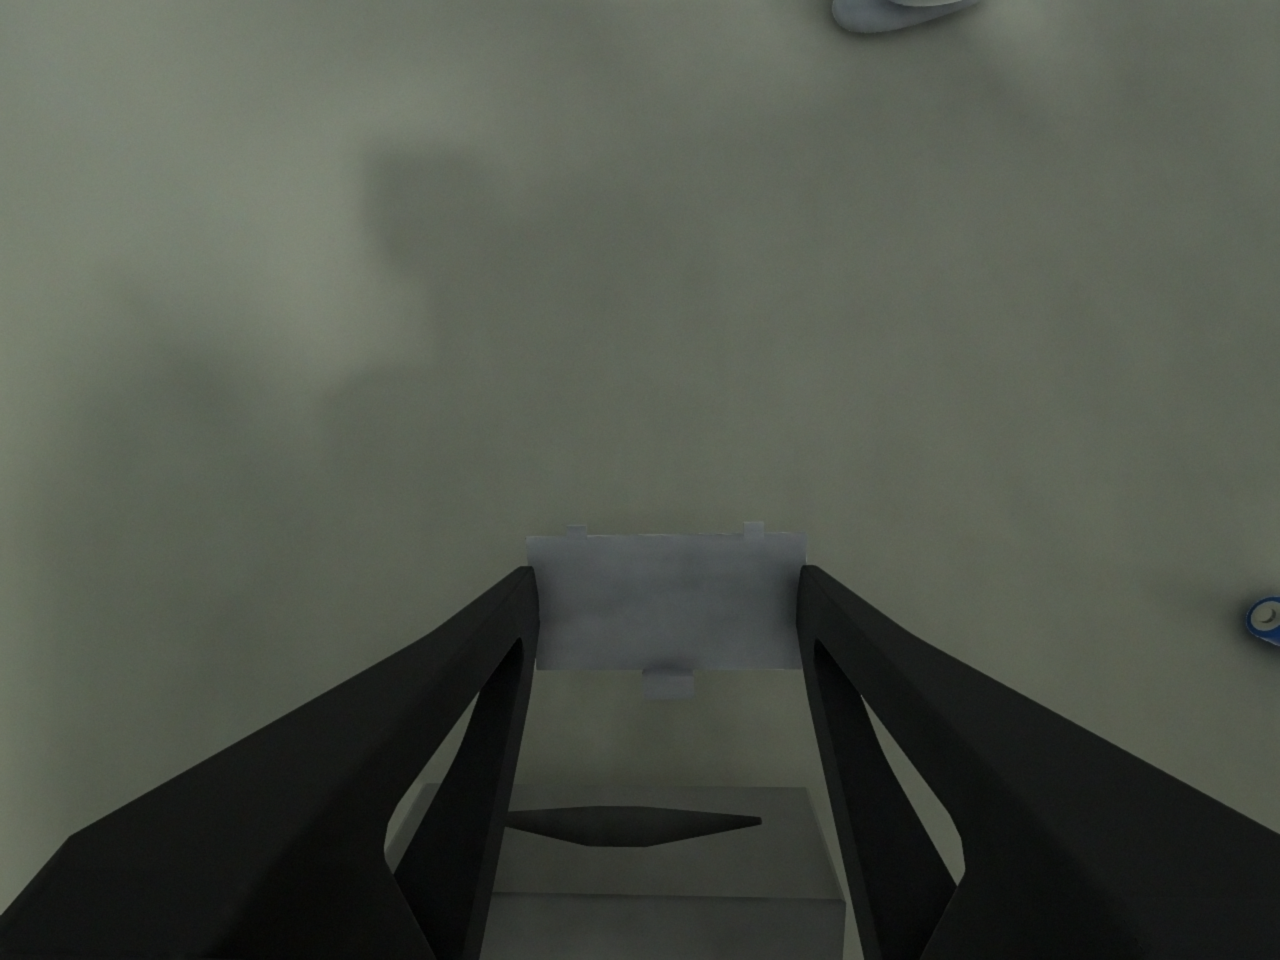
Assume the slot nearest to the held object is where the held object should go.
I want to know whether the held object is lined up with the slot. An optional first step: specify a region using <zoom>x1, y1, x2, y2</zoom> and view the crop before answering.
<zoom>380, 320, 1010, 950</zoom>
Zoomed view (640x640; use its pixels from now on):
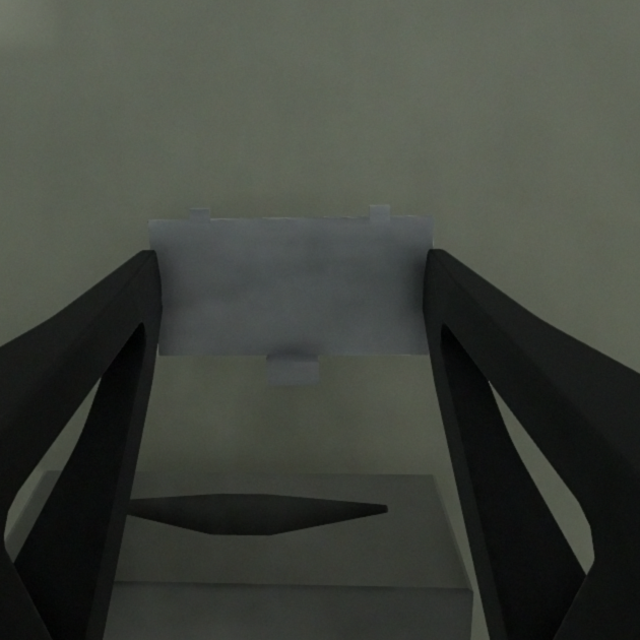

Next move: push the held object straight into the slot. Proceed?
Not yet. Shift the held object 11.9 mm left and 4.8 mm toward the camera. Then push it straight in.

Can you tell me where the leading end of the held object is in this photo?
(292, 379)

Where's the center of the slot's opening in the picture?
(242, 513)

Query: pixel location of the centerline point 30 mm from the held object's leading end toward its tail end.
(289, 248)

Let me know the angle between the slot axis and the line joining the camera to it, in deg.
46°

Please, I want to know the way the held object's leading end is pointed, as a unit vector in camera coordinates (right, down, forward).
[0.03, 0.97, 0.22]

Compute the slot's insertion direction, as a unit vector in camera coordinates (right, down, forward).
[0.03, 0.98, 0.22]

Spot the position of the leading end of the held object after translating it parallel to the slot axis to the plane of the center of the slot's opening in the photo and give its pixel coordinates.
(295, 494)

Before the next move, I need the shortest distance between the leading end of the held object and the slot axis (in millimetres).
12.8 mm
